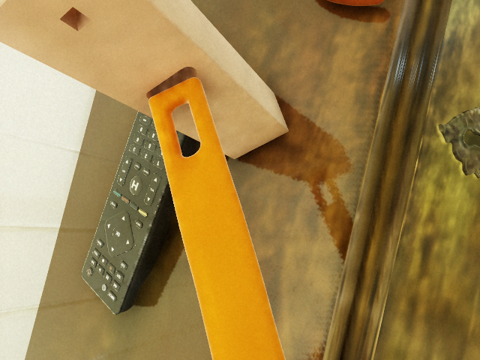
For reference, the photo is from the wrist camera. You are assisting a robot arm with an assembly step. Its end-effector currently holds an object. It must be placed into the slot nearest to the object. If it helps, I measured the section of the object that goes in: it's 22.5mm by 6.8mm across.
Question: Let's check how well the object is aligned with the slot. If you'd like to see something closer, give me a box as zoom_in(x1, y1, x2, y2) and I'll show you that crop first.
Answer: zoom_in(20, 50, 300, 330)
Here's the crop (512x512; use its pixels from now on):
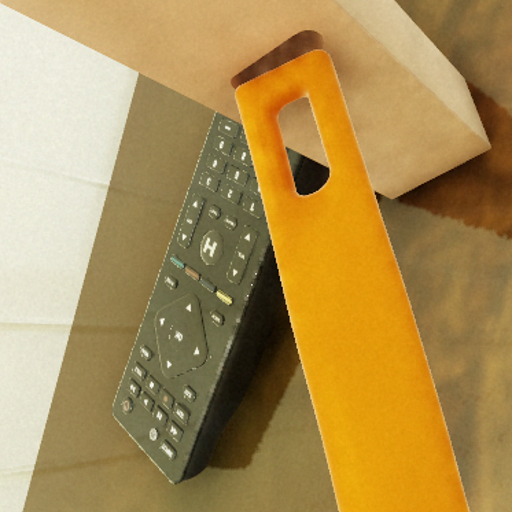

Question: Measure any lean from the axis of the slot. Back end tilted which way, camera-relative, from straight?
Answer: Toward the camera.

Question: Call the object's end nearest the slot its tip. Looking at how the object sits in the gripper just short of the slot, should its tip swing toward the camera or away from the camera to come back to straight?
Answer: Its tip should swing 2.4° toward the camera.

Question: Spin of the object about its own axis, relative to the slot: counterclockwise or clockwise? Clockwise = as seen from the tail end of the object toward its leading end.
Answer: clockwise

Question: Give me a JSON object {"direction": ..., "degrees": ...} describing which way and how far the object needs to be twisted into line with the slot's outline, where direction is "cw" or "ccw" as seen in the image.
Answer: {"direction": "ccw", "degrees": 12.6}
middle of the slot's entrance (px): (277, 63)
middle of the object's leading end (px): (281, 71)
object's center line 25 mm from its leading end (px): (308, 167)
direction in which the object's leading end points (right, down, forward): [-0.30, -0.87, 0.38]
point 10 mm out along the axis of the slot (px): (287, 100)
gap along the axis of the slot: 3 mm
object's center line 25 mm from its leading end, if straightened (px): (306, 170)
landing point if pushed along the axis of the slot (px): (278, 61)
